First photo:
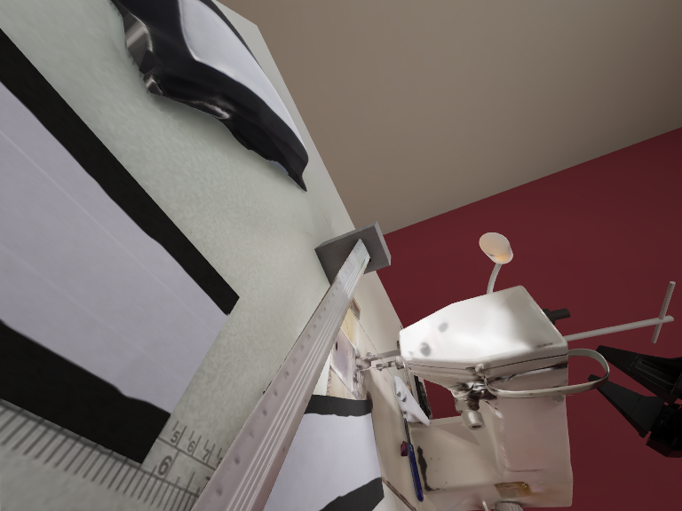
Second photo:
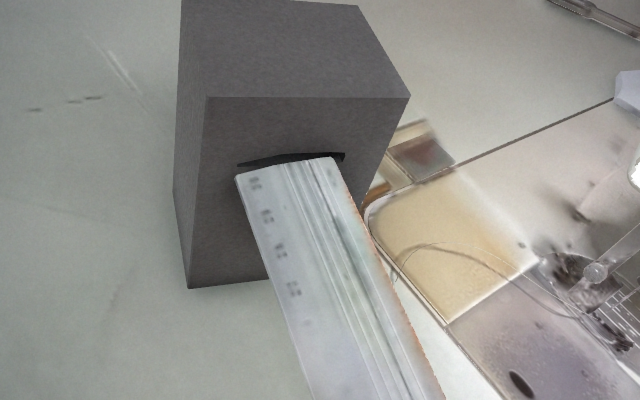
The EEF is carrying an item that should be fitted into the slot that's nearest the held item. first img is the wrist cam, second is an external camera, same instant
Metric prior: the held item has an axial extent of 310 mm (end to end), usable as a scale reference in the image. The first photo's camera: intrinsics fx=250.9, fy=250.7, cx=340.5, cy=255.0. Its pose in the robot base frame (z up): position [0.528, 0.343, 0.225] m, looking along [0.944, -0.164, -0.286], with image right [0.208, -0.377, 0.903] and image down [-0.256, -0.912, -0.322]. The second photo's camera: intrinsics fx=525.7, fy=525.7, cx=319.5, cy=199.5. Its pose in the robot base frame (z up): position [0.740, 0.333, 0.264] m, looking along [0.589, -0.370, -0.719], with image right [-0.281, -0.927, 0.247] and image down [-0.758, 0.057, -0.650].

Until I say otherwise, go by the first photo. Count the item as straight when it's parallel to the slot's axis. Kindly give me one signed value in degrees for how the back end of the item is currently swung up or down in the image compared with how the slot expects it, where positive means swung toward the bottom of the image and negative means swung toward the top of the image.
+9°

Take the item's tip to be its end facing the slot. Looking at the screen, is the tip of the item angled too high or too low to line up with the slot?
Too high

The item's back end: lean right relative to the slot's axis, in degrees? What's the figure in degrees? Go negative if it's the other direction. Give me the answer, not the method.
-4

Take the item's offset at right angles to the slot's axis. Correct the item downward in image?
Yes
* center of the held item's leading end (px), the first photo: (365, 248)
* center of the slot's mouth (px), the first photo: (365, 250)
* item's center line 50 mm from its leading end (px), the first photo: (356, 266)
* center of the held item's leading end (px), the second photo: (285, 165)
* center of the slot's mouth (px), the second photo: (293, 159)
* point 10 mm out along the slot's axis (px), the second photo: (302, 185)
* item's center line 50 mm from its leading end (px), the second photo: (357, 338)
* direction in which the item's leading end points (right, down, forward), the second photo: [-0.36, -0.82, 0.44]
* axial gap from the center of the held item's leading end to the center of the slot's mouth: 0.0035 m
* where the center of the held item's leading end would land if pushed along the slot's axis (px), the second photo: (282, 155)
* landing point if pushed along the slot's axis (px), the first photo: (365, 247)

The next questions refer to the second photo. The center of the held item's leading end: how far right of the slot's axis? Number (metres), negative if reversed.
-0.0026

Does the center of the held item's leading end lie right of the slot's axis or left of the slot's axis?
left
